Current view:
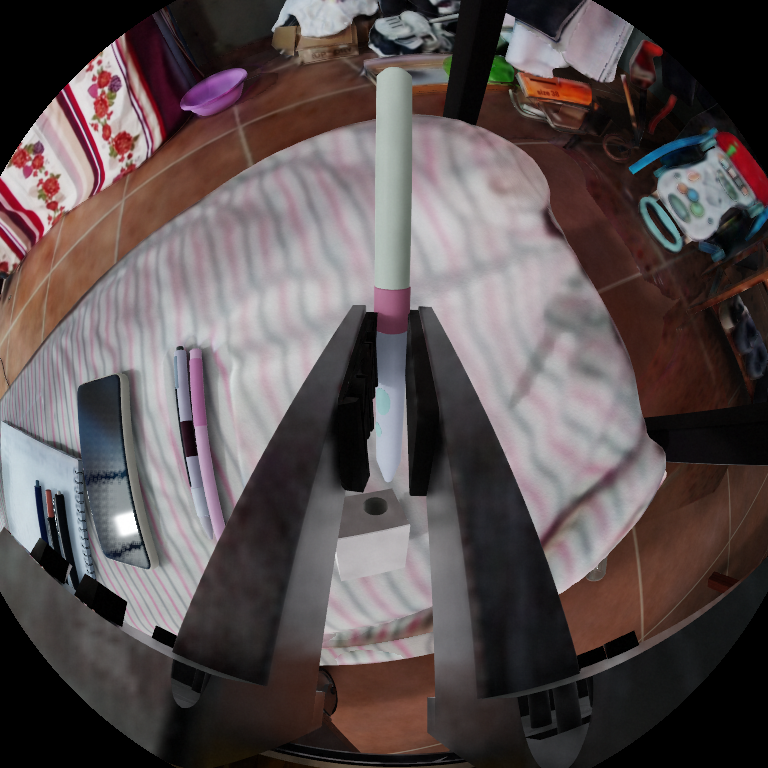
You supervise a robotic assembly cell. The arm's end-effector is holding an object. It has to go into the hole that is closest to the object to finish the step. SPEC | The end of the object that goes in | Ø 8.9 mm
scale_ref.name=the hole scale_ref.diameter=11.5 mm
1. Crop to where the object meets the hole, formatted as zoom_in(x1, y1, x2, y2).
zoom_in(320, 390, 490, 560)
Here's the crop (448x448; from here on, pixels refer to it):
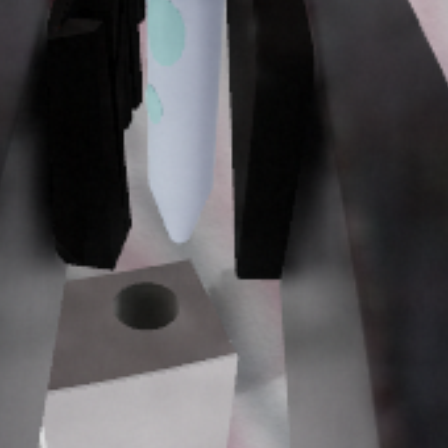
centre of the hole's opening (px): (146, 305)
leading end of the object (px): (179, 235)
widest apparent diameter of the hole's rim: 67 px
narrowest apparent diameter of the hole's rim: 47 px
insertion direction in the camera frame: [-0.02, 0.92, 0.39]
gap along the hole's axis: 21.9 mm
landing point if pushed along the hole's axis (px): (176, 332)
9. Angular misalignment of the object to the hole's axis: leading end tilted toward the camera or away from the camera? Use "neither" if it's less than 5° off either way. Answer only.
away
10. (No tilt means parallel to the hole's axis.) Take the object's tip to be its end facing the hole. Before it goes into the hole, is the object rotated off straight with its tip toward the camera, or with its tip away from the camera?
It's rotated with its tip away from the camera.
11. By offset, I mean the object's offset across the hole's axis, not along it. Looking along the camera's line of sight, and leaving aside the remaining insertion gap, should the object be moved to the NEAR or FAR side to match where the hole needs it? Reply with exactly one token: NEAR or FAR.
FAR
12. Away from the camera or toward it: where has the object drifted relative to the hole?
Toward it
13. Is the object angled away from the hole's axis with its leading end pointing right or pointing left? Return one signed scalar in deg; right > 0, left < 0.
1
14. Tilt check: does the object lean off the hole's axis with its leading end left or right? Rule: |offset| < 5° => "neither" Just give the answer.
neither
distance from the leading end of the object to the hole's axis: 8.0 mm
